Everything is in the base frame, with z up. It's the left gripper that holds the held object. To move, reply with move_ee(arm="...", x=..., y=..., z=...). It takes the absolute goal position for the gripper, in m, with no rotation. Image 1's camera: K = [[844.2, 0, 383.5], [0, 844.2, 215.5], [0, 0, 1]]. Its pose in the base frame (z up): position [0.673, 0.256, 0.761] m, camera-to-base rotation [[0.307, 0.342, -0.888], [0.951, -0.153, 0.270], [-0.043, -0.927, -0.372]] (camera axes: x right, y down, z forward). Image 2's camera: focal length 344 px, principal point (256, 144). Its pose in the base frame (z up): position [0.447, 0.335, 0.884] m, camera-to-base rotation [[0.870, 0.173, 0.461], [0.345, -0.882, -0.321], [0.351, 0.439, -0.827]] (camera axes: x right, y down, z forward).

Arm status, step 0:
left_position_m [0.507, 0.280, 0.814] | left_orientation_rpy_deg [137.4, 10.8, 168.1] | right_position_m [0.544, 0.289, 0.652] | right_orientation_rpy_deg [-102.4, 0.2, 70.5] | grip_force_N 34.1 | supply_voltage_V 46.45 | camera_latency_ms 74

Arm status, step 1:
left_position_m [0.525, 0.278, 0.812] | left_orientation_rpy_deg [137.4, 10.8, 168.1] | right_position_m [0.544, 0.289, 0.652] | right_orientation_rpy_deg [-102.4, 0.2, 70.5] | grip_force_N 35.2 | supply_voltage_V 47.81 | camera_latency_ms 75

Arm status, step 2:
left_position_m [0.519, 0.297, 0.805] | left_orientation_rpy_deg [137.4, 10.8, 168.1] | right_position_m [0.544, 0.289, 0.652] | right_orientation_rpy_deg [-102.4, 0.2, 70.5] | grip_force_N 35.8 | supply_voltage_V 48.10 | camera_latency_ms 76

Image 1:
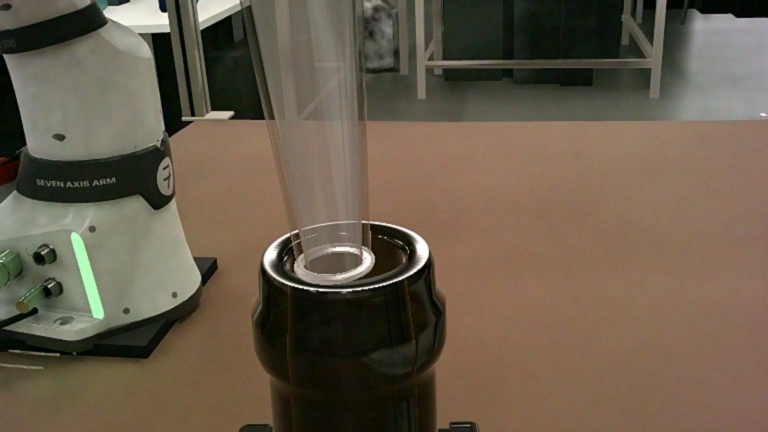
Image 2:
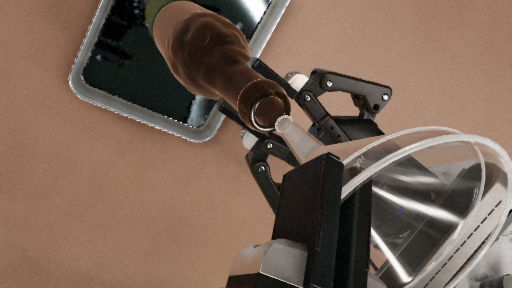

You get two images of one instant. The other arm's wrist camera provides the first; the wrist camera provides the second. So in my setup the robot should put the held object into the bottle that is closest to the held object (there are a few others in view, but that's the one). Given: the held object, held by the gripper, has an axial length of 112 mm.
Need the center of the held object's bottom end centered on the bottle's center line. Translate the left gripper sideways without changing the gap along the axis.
move_ee(arm="left", x=0.509, y=0.301, z=0.805)

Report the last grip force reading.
35.8 N
